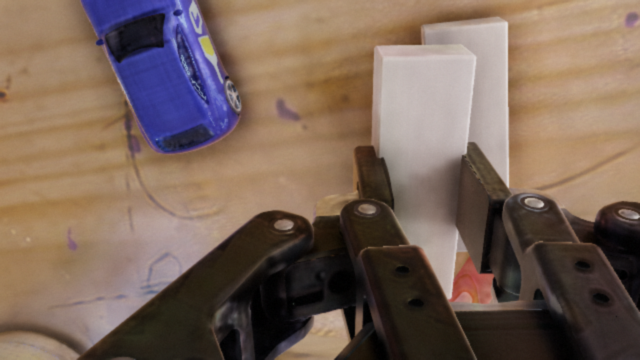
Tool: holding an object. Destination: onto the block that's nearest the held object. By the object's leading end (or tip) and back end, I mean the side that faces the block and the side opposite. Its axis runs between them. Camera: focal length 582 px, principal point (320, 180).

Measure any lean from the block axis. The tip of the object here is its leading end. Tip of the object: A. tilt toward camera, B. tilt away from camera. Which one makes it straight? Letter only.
B
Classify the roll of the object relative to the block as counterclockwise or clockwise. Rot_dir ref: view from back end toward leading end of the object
Clockwise
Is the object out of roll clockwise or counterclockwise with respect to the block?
Clockwise
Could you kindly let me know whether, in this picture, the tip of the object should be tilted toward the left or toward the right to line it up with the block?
The tip should be tilted toward the right.
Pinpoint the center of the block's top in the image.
(468, 146)
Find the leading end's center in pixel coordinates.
(410, 169)
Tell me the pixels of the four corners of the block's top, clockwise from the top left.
(421, 30), (509, 20), (510, 250), (434, 254)
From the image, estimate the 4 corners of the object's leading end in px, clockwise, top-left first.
(374, 45), (462, 43), (441, 273), (367, 275)
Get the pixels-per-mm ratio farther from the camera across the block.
3.0
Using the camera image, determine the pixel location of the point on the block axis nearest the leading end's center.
(474, 160)
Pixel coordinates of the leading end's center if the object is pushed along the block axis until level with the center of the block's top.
(409, 156)
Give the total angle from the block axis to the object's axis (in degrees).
9 degrees
